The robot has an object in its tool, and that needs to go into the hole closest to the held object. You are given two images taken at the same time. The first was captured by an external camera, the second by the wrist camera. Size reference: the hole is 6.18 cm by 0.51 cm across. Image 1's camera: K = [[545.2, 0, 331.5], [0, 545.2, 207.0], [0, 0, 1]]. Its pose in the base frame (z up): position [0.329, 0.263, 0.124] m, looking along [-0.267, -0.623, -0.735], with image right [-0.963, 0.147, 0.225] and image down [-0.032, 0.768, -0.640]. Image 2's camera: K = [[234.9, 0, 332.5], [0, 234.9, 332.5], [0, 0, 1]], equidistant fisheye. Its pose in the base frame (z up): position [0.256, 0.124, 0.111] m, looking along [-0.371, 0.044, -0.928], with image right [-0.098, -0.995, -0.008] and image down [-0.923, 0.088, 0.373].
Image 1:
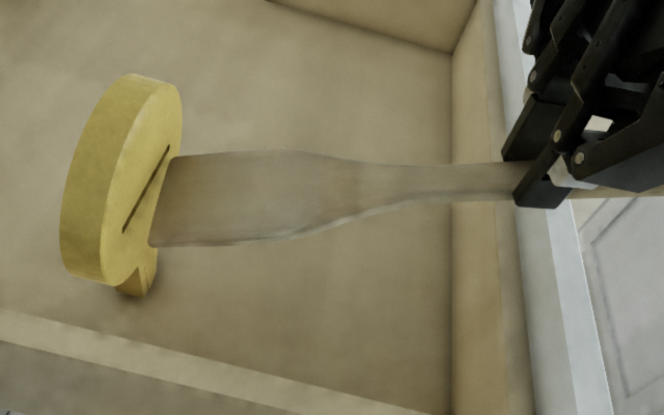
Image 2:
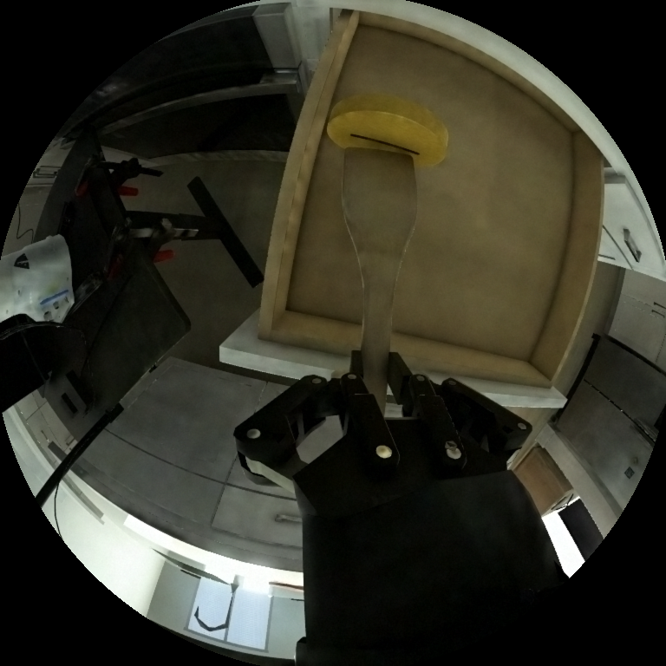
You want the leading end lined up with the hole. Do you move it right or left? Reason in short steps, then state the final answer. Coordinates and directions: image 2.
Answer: Leading end at (379, 150), hole at (385, 143)
Gap along the axis ≈ 6.6 mm
Pushed straight in, it lands at (380, 144)
Its miss has a component of 4.7 px left
Scale that way ≈ 1.17 px/mm
Offset = 4.7 / 1.17 = 4.0 mm
So: right
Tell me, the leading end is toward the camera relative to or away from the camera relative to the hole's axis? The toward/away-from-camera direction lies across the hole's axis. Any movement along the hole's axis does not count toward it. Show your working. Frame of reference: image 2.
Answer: Image 2: leading end at (379, 150), hole at (385, 143)
Image 1: leading end at (158, 199), hole at (147, 185)
Let g be the gap along the axis, d the offset away from image 2's camera, and s the offset to the right in image 2
s ≈ -4.0 mm
In image 2 it looks 7.5 mm out along the axis: 0.9 g + 0.45 d = 7.5
In image 1 it looks 5.4 mm across the axis (down is positive): 0.56 d - 0.83 s = 5.4
Solving: g = 6.5 mm, d = 3.7 mm
So: away
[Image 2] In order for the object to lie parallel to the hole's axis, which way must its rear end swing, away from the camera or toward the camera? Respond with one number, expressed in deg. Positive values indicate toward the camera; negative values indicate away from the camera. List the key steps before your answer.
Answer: If it were straight, the object would be seen about 65° from end-on
It's seen about 49° from end-on
Its rear end leans 65 - 49 = 16° toward the camera, so its leading end points away from the camera
So: -16
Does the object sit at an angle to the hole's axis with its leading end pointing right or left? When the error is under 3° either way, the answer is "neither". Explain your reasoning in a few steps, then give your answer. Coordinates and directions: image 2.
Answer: Leading end at (379, 150)
50 mm back along its center line: (380, 195)
If it were straight, that would be at (367, 200)
The difference has a component of 11.2 px right
At about 1.23 px/mm, that's 11.2 / 1.23 = 9.1 mm
Its rear end leans asin(9.1 / 50) = 10° that way, so its leading end points left
So: left
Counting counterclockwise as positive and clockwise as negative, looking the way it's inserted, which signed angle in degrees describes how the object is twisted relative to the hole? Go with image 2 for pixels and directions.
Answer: 2°
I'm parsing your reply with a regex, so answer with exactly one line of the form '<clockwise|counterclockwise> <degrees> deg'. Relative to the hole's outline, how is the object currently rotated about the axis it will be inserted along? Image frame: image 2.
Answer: counterclockwise 2 deg
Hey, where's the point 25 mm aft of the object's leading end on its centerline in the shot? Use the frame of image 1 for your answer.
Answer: (207, 197)
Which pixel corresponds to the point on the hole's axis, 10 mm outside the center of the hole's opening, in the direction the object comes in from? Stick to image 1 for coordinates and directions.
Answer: (167, 191)
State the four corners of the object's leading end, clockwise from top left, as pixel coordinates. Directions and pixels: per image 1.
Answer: (167, 159), (169, 163), (147, 245), (144, 241)
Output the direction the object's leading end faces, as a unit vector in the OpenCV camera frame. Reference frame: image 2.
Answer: [0.05, -1.00, -0.08]
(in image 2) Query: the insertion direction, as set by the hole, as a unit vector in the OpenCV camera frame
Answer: [0.21, -0.91, -0.37]
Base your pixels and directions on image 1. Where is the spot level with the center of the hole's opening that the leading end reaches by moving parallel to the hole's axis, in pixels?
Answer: (145, 196)
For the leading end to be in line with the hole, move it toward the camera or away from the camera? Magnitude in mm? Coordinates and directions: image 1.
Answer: 0.9 mm toward
